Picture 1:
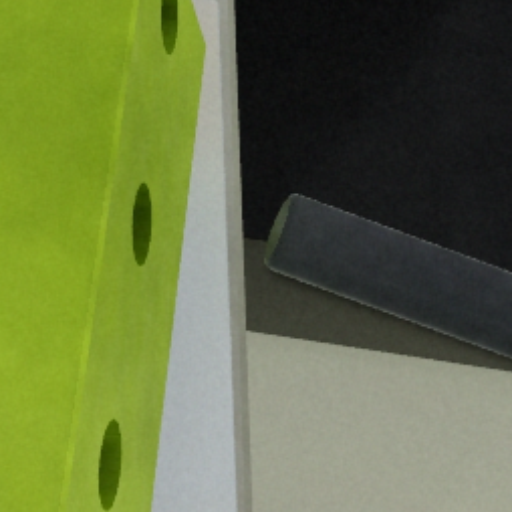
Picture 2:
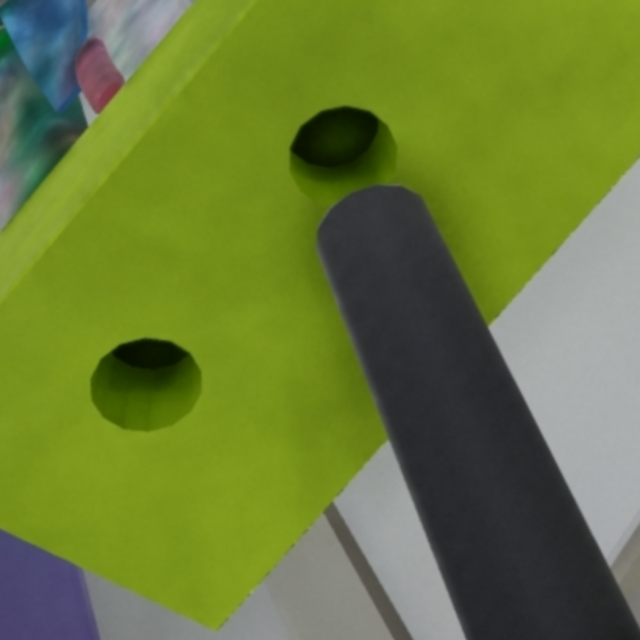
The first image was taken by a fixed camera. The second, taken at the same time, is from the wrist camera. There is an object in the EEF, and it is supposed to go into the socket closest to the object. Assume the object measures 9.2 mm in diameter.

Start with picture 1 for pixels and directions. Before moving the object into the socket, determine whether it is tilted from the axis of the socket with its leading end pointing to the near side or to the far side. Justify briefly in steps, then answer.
If it were straight, the object would be seen about 82° from end-on
It's seen about 99° from end-on
Its back end leans 99 - 82 = 17° to the far side, so its leading end points to the near side
Answer: Near side
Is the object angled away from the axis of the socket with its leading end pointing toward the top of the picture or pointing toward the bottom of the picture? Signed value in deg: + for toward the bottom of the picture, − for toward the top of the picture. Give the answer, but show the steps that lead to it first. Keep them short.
Leading end at (277, 229)
20 mm back along its center line: (443, 290)
If it were straight, that would be at (462, 236)
The difference has a component of 55.4 px toward the bottom of the picture
At about 9.03 px/mm, that's 55.4 / 9.03 = 6.1 mm
Its back end leans asin(6.1 / 20) = 18° that way, so its leading end points toward the top of the picture
Answer: -18
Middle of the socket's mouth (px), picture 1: (142, 224)
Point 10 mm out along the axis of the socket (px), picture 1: (227, 227)
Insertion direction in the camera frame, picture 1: [-0.95, -0.03, 0.30]
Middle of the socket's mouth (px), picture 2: (344, 158)
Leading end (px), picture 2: (370, 222)
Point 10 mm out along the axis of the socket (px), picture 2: (358, 197)
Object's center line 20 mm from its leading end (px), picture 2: (463, 433)
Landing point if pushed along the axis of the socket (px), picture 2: (345, 158)
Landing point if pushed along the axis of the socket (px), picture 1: (142, 223)
